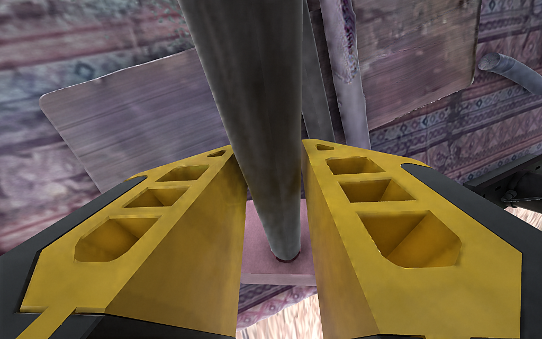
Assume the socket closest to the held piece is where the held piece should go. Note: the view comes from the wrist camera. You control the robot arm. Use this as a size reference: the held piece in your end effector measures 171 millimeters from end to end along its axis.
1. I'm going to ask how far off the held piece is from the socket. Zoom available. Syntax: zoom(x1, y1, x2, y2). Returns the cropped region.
zoom(220, 170, 340, 290)
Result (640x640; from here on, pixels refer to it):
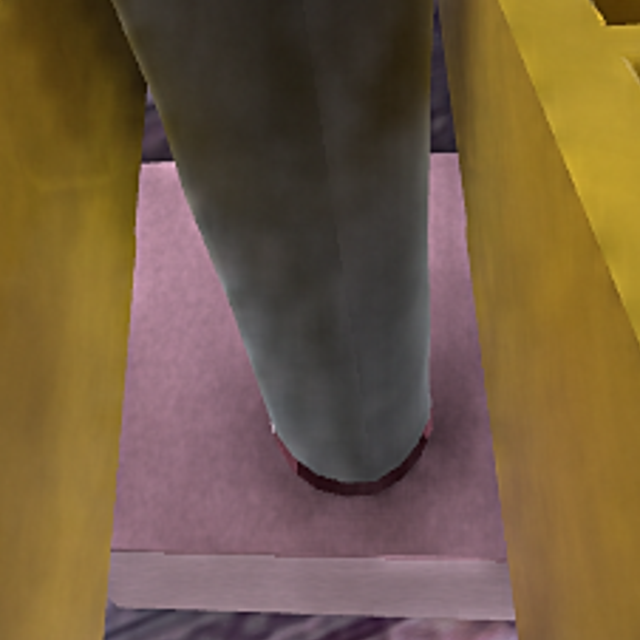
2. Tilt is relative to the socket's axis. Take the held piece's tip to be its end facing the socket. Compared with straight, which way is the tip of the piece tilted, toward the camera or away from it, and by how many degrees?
Away from the camera, 3°
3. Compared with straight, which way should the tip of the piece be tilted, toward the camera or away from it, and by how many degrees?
Toward the camera, 3°
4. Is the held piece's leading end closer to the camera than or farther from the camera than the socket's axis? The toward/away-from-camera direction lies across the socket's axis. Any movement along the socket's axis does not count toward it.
Closer
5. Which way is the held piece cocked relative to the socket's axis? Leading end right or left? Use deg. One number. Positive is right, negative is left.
-1
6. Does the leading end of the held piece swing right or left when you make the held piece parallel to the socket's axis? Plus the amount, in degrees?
1° right
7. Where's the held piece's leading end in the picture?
(349,397)
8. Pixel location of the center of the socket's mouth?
(350,410)
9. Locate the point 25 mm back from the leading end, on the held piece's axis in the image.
(337,329)
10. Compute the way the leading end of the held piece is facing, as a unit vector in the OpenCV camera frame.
[0.12, 0.63, 0.77]
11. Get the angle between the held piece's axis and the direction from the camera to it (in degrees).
18
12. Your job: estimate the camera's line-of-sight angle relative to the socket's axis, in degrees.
20
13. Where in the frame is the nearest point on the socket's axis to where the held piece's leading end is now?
(344,385)
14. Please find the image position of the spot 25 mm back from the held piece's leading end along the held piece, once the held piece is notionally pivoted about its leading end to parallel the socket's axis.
(330,318)
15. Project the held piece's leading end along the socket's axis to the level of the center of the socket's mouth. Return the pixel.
(355,421)
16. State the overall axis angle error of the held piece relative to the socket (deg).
4
